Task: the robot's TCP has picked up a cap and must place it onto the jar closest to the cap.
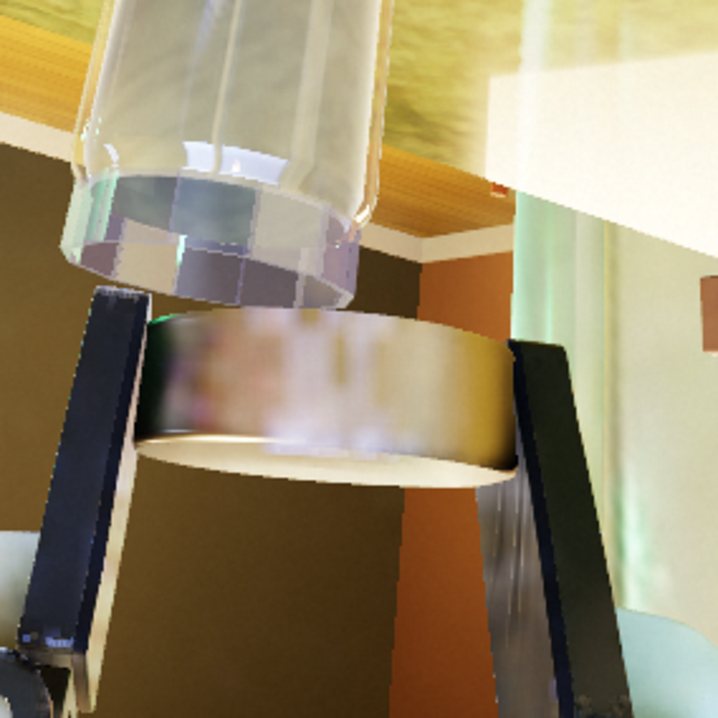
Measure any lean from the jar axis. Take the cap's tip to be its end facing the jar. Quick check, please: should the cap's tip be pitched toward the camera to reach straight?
Yes

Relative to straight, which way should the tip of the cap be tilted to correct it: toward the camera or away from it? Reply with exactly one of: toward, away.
toward

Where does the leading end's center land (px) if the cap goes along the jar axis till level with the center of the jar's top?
[329, 289]

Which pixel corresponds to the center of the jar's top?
[206, 280]

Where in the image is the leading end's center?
[323, 349]

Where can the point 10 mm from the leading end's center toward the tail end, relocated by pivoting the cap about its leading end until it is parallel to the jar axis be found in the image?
[313, 440]

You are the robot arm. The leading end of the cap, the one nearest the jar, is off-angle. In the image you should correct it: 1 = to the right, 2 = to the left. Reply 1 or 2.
1

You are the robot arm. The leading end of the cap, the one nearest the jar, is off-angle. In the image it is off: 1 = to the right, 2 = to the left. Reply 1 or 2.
2

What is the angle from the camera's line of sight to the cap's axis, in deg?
80°

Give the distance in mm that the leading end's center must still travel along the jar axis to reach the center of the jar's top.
7.1 mm

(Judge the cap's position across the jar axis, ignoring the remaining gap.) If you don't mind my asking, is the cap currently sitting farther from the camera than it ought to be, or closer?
closer

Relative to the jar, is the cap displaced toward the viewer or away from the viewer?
Toward the viewer

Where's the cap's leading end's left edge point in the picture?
[136, 334]

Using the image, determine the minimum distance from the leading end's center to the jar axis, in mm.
17.5 mm
